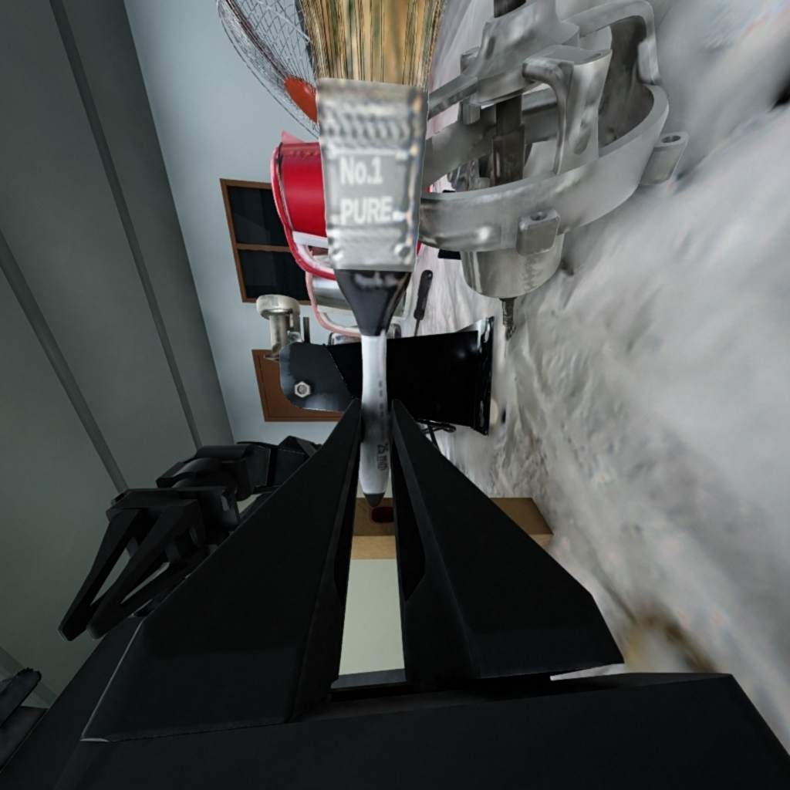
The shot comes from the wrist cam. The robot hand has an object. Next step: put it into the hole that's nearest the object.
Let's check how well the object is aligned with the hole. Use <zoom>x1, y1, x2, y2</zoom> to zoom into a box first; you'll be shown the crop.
<zoom>330, 440, 440, 550</zoom>
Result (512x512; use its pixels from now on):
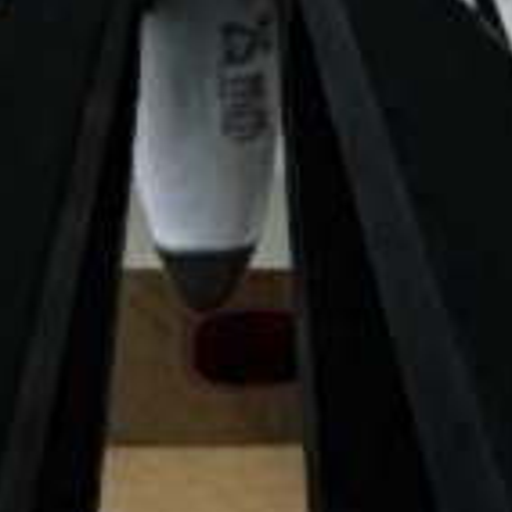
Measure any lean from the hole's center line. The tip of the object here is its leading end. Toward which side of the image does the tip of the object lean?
Right
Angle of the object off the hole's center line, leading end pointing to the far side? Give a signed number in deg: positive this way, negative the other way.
-0.1
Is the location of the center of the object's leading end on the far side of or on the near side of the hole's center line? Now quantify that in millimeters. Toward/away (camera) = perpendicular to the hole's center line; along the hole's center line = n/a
far side, 3.1 mm
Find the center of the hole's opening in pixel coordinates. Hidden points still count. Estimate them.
[254, 347]
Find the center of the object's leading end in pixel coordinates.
[207, 301]
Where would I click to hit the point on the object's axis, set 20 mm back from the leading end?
[203, 180]
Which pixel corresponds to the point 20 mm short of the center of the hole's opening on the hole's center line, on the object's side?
[261, 229]
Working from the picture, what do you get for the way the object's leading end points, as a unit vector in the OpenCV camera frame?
[-0.02, 0.86, 0.51]
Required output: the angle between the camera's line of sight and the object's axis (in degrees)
35.3°
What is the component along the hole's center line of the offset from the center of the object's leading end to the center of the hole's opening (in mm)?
3.6 mm
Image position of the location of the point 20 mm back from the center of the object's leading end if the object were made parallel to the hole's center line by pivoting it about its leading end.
[210, 180]
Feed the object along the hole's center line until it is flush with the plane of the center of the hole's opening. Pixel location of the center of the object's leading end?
[207, 321]
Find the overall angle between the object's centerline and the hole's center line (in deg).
2.2°
